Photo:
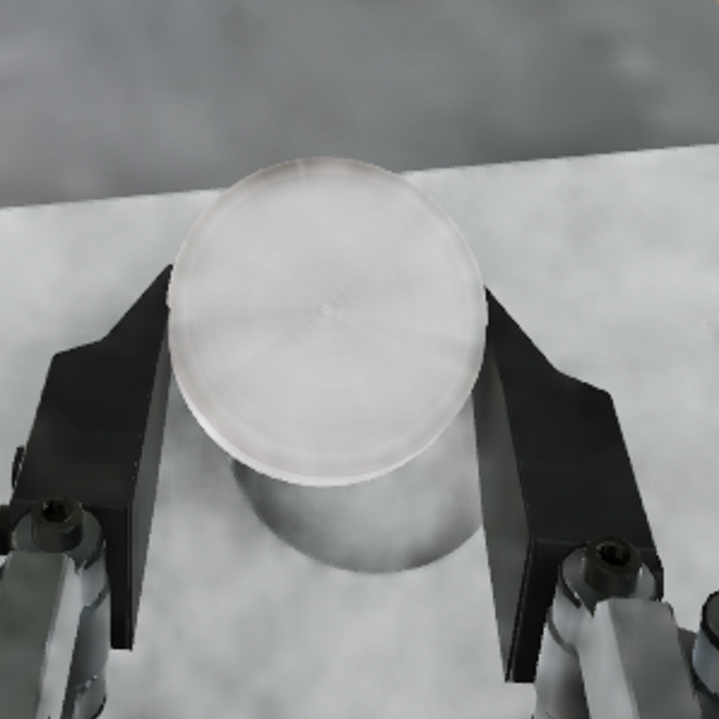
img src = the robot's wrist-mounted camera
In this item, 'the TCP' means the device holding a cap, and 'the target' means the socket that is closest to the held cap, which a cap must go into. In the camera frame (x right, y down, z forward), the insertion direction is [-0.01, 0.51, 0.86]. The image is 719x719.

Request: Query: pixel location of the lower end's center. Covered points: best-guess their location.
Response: (320, 328)
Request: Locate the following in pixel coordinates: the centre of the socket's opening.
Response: (367, 424)
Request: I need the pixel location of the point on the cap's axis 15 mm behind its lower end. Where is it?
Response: (325, 313)
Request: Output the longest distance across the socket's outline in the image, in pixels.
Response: 295 px
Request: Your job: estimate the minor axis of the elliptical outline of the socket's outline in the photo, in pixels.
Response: 276 px
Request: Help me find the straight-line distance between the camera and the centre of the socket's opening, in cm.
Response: 21.9 cm
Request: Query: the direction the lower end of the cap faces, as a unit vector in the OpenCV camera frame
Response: [0.03, 0.30, 0.95]
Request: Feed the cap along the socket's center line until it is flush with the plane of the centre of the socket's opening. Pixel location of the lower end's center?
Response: (309, 378)
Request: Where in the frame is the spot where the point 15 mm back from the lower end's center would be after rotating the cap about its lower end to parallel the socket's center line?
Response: (329, 287)
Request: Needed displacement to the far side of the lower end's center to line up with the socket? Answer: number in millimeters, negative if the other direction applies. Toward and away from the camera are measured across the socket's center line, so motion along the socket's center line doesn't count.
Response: -4.1
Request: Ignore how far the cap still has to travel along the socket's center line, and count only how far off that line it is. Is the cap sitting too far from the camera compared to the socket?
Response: Yes
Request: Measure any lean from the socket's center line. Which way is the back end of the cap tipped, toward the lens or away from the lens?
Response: Toward the lens
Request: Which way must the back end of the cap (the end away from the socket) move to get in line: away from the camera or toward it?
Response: Away from the camera
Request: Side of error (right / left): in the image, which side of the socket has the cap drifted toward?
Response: Left
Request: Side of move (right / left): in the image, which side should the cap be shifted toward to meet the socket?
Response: Right
